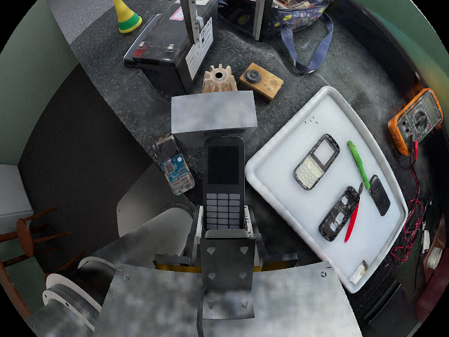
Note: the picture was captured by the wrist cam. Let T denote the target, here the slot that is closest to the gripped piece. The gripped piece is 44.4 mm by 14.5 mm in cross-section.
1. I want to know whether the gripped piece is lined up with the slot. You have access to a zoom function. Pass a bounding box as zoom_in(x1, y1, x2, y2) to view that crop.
zoom_in(130, 100, 290, 260)
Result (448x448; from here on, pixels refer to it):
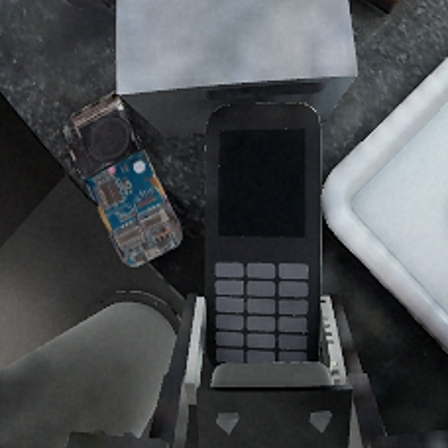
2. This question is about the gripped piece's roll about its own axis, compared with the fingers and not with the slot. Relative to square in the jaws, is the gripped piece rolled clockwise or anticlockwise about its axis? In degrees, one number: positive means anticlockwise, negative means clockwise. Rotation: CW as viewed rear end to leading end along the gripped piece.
9
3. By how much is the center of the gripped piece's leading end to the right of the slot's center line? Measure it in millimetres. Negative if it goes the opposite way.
-1
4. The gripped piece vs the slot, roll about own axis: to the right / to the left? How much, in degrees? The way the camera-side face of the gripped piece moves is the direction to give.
Left, 8°
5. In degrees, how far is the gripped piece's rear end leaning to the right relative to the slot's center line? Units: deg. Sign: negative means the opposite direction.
-5
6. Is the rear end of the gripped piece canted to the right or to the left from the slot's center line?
Left
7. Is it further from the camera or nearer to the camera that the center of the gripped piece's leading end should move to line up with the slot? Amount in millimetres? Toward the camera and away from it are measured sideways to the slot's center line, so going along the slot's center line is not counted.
Hard to tell from this view: probably between 7 mm nearer and 6 mm further. I'd look again from closer, or from another side.
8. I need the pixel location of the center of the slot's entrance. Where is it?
(264, 91)
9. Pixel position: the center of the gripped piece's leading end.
(264, 105)
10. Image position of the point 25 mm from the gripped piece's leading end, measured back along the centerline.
(264, 169)
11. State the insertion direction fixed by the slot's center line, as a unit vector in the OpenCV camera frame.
[-0.08, -1.00, 0.05]
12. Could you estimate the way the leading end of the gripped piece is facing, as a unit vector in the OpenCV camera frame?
[0.01, -1.00, 0.05]
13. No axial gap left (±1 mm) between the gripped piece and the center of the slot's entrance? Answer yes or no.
No
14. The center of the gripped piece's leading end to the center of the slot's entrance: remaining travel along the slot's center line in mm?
5 mm
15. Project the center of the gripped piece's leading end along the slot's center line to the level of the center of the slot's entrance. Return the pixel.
(263, 93)
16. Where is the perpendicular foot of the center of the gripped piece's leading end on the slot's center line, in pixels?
(266, 103)
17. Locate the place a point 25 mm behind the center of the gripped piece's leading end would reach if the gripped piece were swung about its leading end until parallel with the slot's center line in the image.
(269, 169)
